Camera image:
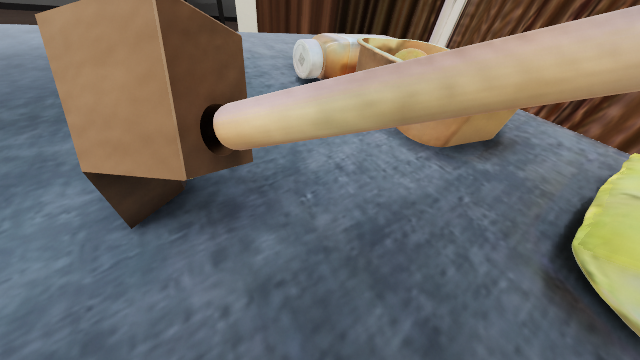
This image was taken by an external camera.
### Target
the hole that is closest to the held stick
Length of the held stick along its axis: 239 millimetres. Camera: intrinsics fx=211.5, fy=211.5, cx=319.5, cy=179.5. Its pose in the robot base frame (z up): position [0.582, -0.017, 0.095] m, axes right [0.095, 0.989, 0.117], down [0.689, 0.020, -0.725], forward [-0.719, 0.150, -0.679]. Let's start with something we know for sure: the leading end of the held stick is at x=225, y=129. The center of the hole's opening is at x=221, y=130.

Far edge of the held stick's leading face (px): x=237, y=129
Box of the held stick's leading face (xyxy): [209, 109, 238, 148]
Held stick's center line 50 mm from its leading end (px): x=378, y=100
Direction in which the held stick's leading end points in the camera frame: [-0.94, 0.07, 0.32]
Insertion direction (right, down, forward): [-0.95, -0.07, 0.30]
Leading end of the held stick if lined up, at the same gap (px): x=225, y=130
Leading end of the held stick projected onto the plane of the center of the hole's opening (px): x=221, y=129

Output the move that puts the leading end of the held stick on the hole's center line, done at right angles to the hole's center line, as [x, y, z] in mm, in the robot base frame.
[0.2, 0.0, -0.2]

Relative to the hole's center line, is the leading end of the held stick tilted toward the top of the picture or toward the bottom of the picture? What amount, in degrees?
Down, 8.2 degrees

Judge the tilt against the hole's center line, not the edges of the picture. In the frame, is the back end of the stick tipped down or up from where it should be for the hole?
up

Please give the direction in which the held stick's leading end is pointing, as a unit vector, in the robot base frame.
[-0.27, -0.88, -0.38]

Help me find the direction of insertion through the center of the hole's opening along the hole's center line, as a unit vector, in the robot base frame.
[-0.35, -0.90, -0.27]
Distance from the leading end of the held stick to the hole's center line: 0.3 mm
